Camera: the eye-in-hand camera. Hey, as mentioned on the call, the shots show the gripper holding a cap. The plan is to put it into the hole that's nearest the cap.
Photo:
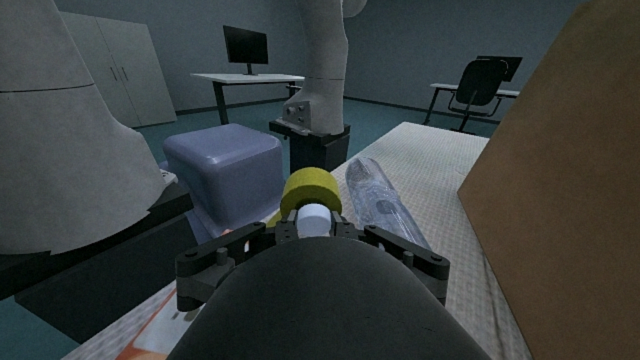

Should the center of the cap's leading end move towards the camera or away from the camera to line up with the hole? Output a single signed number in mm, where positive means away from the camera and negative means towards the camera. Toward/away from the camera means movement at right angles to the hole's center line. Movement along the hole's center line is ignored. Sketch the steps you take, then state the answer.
Leading end at (314, 214), hole at (311, 210)
Gap along the axis ≈ 7.4 mm
Pushed straight in, it lands at (314, 209)
Its miss has a component of 1.3 px towards the camera
Scale that way ≈ 0.76 px/mm
Offset = 1.3 / 0.76 = 1.7 mm
=> 1.7
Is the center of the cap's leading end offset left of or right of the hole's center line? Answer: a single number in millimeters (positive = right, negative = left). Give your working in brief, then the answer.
Leading end at (314, 214), hole at (311, 210)
Gap along the axis ≈ 7.4 mm
Pushed straight in, it lands at (314, 209)
Its miss has a component of 3.0 px right
Scale that way ≈ 1.0 px/mm
Offset = 3.0 / 1.0 = 3.0 mm
=> 3.0
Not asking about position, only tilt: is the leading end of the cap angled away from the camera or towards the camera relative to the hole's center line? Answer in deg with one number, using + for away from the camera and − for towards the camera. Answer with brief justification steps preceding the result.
Leading end at (314, 214)
10 mm back along its center line: (314, 222)
If it were straight, that would be at (313, 221)
The difference has a component of 1.0 px away from the camera
At about 0.79 px/mm, that's 1.0 / 0.79 = 1.3 mm
Its back end leans asin(1.3 / 10) = 7° that way, so its leading end points towards the camera
=> -7
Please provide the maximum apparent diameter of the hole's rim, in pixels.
33
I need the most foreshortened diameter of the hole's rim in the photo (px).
25
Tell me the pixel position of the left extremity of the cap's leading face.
(297, 214)
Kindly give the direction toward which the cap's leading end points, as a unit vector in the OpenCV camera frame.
[-0.02, -0.63, 0.78]
